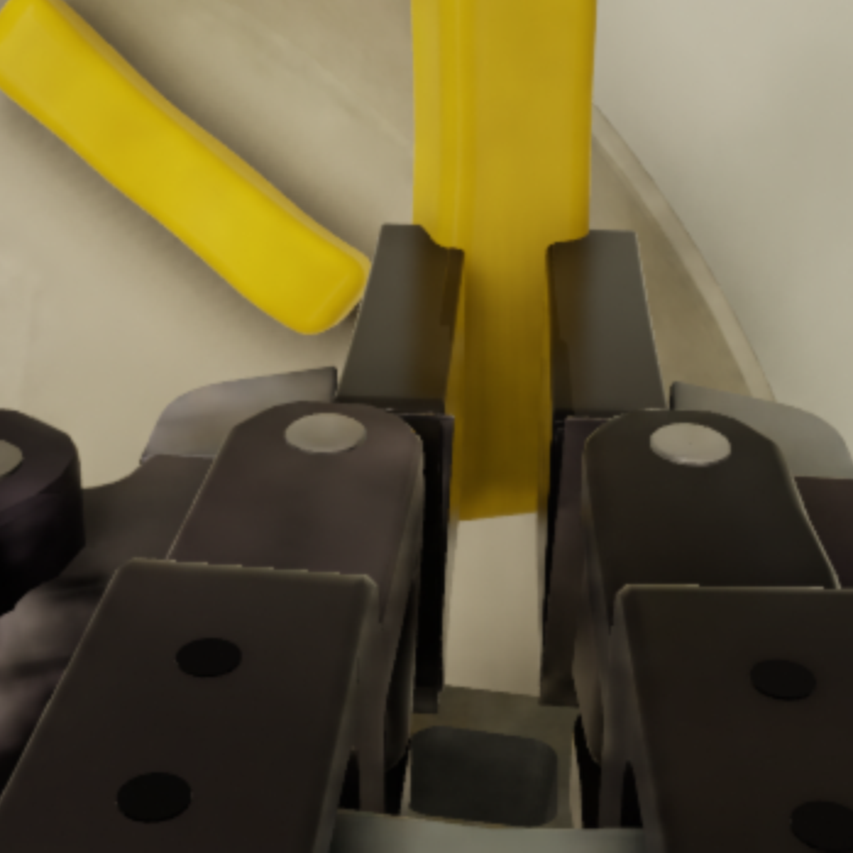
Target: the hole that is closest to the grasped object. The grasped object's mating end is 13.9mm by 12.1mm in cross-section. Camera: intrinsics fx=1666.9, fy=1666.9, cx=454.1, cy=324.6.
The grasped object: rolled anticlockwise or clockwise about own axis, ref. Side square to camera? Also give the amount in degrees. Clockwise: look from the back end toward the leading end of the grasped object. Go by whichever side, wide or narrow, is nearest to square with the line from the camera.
anticlockwise, 22.2°
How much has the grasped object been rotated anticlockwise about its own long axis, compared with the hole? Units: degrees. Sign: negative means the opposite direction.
21.4
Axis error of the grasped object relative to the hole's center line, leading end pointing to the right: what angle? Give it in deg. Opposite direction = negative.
6.8
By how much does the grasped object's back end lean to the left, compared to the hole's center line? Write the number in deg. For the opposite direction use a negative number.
6.8
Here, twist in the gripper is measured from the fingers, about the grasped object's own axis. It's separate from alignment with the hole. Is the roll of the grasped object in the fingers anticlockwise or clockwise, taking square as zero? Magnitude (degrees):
anticlockwise, 22.6°
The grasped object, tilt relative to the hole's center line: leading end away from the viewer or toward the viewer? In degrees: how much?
toward, 6.0°
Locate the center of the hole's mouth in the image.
(481, 775)
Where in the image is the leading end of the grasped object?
(485, 505)
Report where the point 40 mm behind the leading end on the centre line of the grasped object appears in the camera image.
(501, 38)
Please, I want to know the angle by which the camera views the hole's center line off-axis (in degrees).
50.7°
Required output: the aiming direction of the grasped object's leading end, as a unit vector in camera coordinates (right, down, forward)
[-0.02, 0.95, 0.31]
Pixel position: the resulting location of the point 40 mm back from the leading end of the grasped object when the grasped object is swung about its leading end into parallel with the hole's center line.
(558, 55)
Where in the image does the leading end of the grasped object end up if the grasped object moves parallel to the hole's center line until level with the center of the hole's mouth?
(443, 770)
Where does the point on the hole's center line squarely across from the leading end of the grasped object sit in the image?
(527, 511)
